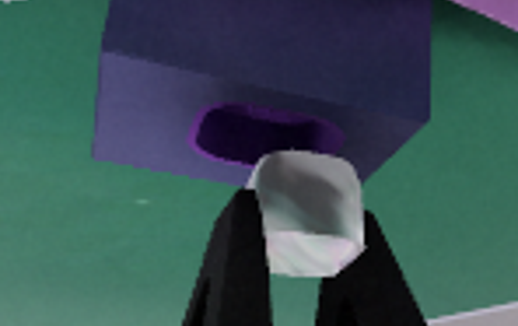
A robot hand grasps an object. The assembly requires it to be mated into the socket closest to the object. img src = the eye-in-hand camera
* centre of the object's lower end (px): (300, 170)
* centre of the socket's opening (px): (264, 140)
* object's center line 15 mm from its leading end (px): (300, 247)
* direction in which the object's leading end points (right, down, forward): [-0.01, -0.88, 0.47]
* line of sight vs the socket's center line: 65°
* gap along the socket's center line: 2 mm
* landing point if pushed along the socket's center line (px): (301, 158)
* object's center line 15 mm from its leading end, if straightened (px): (293, 249)
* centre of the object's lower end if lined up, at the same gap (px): (263, 153)
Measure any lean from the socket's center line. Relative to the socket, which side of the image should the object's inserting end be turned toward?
Right
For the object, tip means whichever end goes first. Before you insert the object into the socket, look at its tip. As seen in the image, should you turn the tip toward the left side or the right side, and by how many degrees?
The right side, 4 degrees
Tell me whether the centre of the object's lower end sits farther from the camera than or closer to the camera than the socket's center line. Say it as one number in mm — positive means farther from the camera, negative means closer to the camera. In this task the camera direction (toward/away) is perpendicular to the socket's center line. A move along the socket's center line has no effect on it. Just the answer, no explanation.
+6
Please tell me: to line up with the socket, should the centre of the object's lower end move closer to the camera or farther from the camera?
closer
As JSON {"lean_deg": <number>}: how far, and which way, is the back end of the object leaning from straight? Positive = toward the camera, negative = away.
{"lean_deg": 6}
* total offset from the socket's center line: 9 mm
